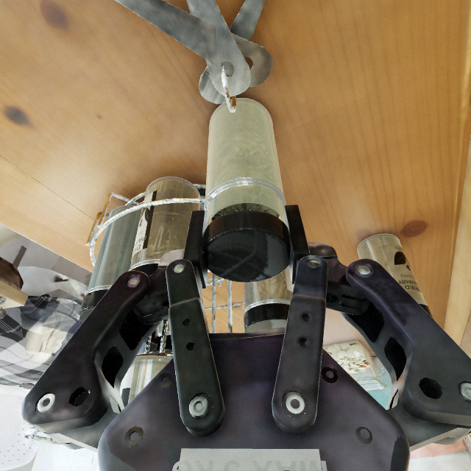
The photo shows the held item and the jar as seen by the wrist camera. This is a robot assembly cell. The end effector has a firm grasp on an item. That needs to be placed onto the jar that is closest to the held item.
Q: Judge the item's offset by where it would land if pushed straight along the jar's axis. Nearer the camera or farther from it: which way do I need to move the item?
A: Nearer the camera.

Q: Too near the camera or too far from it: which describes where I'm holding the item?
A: Too far from it.

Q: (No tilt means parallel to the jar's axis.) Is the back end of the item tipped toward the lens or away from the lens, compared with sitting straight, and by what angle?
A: Toward the lens, 4°

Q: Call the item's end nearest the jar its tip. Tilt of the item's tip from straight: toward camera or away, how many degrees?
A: Away, 4°

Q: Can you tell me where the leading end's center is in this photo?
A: (246, 240)

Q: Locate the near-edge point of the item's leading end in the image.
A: (245, 209)

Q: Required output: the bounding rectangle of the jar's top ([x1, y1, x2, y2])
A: [206, 201, 285, 249]

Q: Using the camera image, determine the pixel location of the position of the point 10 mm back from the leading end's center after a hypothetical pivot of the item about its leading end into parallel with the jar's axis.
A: (247, 256)

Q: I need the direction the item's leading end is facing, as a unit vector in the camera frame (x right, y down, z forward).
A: [0.00, -0.76, 0.65]

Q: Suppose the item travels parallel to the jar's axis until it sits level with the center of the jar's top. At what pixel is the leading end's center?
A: (246, 234)

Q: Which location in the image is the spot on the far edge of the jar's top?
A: (247, 250)

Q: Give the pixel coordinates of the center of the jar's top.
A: (245, 228)

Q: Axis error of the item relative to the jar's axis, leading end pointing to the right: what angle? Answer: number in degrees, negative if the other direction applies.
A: +1

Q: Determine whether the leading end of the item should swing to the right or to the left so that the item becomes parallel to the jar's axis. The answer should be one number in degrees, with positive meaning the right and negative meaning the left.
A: -1
